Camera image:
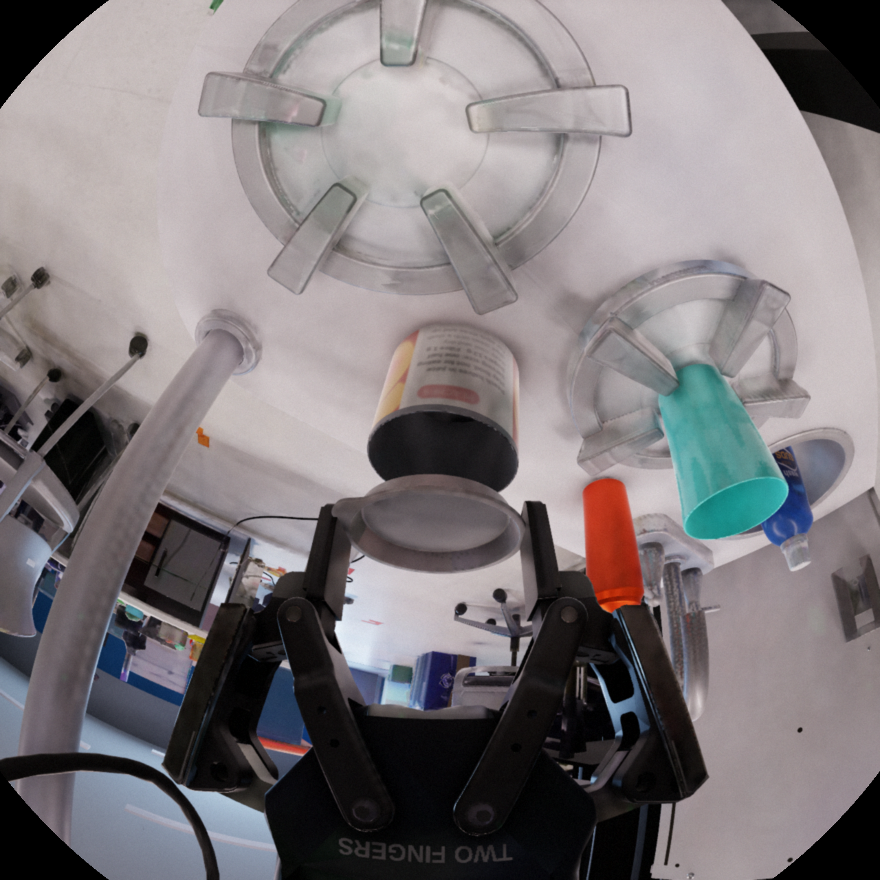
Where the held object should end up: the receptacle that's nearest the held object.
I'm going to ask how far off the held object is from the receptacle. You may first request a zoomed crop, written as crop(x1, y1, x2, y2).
crop(320, 350, 580, 610)
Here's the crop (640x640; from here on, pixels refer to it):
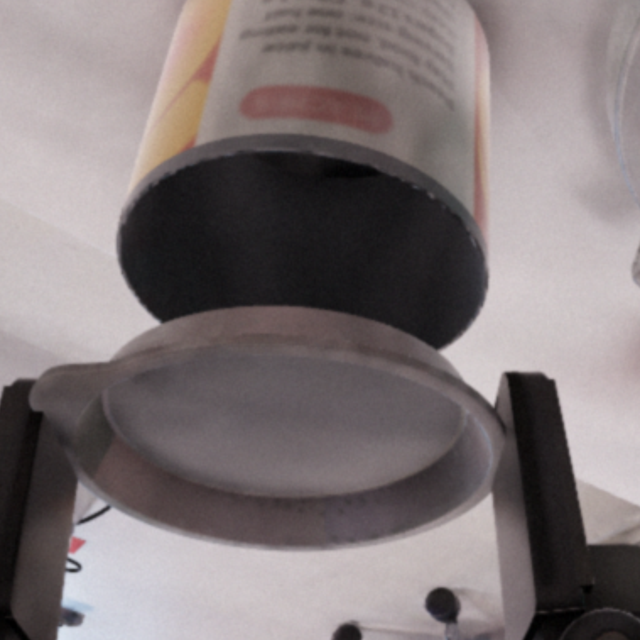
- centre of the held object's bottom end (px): (283, 415)
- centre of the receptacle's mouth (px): (299, 281)
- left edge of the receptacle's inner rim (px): (120, 254)
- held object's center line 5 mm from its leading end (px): (282, 444)
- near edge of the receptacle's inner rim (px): (317, 154)
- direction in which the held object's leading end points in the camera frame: [0.04, -0.75, 0.66]
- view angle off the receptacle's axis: 54°
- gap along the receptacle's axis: 25.2 mm
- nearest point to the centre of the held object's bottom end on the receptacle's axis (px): (280, 415)
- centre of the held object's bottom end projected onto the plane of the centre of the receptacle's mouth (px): (302, 281)

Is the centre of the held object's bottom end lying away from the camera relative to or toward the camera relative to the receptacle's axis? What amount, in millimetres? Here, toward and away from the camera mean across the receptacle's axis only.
toward, 0.2 mm

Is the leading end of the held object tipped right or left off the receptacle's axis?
left

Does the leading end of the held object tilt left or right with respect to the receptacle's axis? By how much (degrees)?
left, 5°

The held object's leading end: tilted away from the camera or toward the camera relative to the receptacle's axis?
away

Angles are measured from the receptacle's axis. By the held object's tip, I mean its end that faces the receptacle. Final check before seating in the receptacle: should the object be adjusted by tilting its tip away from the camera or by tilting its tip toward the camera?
It should be adjusted by tilting its tip 2° toward the camera.
